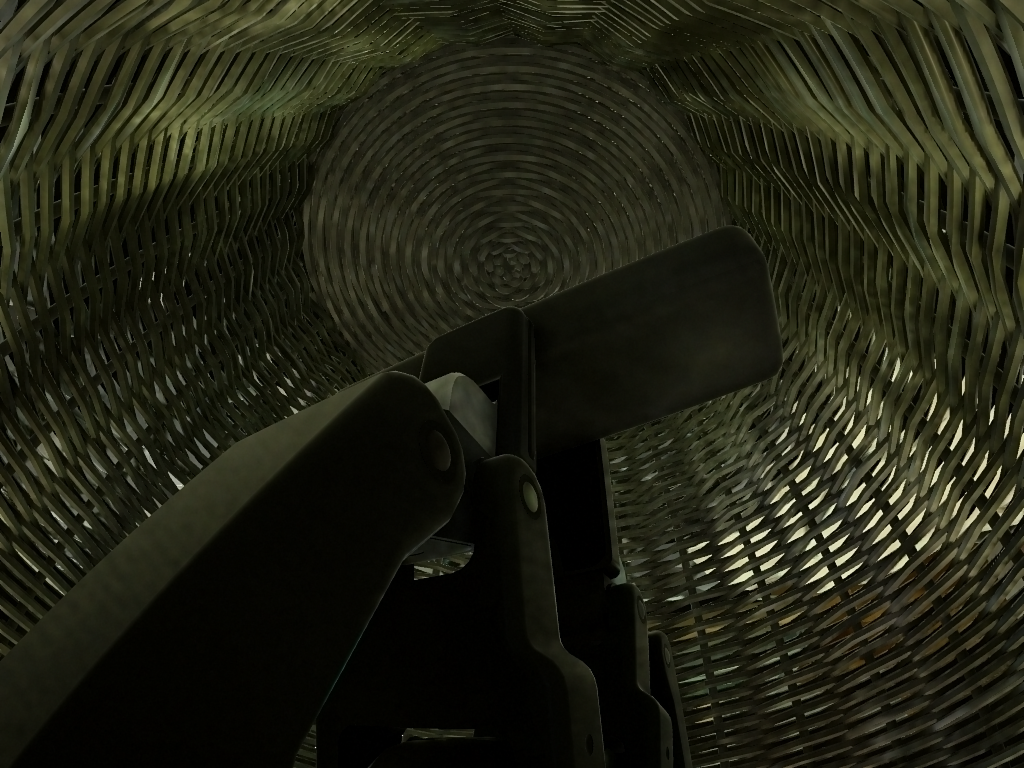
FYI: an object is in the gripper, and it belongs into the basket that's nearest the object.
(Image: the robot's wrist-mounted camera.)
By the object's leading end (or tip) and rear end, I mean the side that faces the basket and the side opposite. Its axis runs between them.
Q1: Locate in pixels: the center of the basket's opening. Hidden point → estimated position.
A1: (486, 400)
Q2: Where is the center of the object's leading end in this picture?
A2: (543, 358)
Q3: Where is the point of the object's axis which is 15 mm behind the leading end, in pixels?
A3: (547, 408)
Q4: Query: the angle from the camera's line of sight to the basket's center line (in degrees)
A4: 42.5°
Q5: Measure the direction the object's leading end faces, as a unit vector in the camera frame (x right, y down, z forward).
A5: [-0.01, -0.73, 0.69]
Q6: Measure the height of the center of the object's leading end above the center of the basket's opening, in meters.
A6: 0.0095 m
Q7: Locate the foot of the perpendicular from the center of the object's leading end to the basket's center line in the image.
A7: (483, 425)
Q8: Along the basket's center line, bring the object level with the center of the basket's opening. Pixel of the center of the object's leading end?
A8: (542, 335)
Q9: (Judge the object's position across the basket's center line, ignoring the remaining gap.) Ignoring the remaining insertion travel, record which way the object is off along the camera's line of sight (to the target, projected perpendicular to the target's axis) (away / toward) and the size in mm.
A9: Toward, 22.8 mm
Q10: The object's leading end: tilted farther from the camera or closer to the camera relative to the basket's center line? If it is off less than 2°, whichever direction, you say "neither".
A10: Closer
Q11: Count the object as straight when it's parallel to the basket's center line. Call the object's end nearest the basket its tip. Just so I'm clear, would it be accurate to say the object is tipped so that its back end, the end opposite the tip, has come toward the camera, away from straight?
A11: No
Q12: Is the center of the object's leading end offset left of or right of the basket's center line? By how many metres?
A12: Right, 0.0137 m
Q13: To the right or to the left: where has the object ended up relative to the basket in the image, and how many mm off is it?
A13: To the right, 13.7 mm
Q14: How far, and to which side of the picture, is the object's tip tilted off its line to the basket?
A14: 2.8° to the left
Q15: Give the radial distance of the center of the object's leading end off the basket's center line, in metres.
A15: 0.0266 m
